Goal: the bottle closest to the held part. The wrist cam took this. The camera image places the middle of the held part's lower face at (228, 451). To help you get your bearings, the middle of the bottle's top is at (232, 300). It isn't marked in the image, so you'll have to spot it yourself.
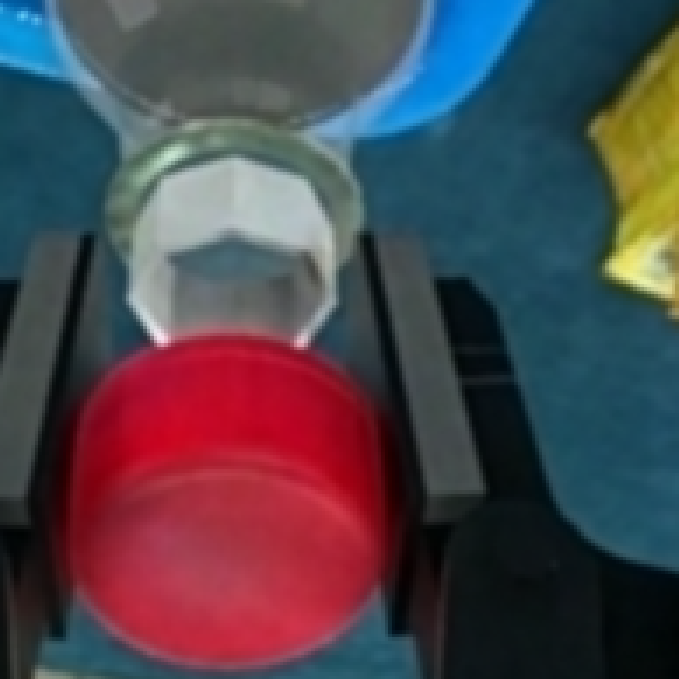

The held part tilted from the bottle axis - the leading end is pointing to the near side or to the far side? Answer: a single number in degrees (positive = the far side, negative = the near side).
+13
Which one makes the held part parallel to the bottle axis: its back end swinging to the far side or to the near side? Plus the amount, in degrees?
13° to the far side
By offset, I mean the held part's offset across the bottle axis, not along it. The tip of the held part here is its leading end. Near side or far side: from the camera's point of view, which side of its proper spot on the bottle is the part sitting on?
Near side
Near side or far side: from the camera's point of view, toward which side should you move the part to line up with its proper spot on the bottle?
Far side
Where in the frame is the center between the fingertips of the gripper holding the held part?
(228, 328)
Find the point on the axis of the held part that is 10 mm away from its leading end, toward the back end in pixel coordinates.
(228, 524)
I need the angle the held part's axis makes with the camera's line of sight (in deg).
43
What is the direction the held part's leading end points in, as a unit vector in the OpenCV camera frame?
[-0.01, -0.52, 0.85]
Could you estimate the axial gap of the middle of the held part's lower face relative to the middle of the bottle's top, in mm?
26.6
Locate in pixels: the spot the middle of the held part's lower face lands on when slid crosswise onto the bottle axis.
(227, 489)
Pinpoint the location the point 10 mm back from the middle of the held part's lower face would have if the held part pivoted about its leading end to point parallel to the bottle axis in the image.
(226, 538)
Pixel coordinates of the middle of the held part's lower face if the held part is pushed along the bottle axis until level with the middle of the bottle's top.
(233, 260)
